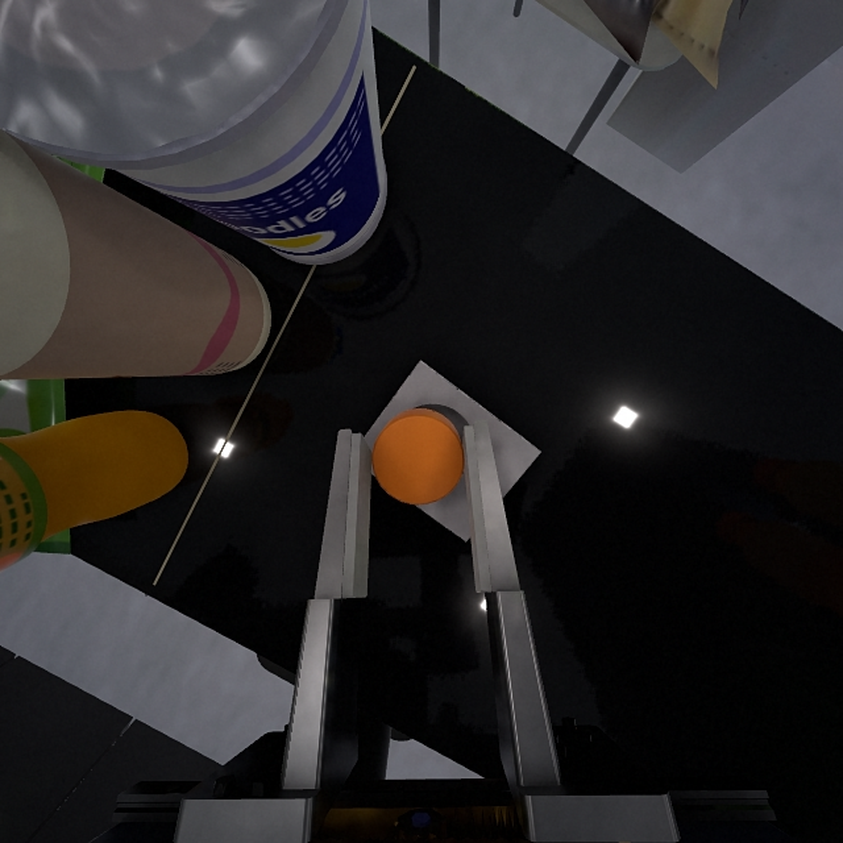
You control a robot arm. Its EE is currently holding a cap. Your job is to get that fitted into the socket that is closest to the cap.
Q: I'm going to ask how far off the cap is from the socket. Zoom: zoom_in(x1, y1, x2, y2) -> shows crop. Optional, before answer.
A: zoom_in(310, 360, 490, 540)
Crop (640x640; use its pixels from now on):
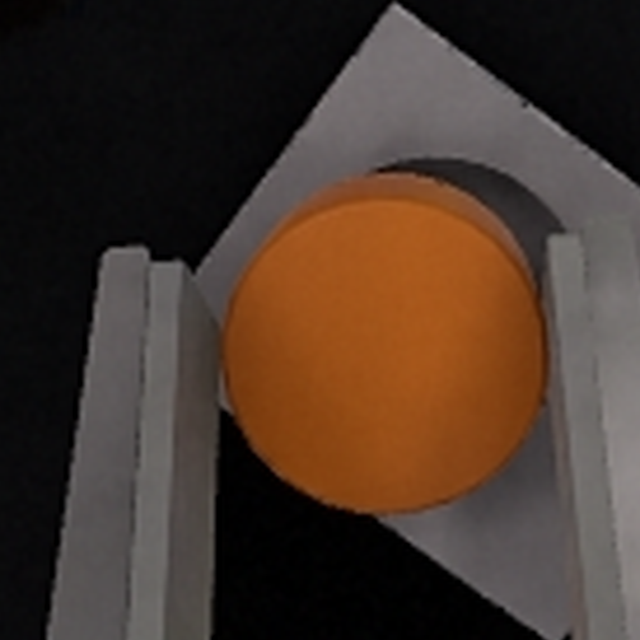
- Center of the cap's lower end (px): x=391, y=318
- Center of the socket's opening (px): x=435, y=306
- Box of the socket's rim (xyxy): [286, 157, 585, 450]
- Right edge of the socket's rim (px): x=586, y=307
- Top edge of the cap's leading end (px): x=391, y=172
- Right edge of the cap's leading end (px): x=539, y=319
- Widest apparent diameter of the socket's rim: 300 px
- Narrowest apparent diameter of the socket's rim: 290 px
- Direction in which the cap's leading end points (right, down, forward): [0.04, -0.15, 0.99]
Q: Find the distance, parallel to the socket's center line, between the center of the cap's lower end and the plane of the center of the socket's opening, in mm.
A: Unclear from nearly end-on: about 6 to 21 mm. A look from the side would settle it.
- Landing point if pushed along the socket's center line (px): x=396, y=294
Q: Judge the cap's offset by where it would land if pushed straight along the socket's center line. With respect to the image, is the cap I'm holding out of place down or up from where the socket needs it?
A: up
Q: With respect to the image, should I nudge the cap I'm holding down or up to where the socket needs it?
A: down
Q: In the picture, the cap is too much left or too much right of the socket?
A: Too much left
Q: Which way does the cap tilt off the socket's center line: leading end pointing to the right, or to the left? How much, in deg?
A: 0°
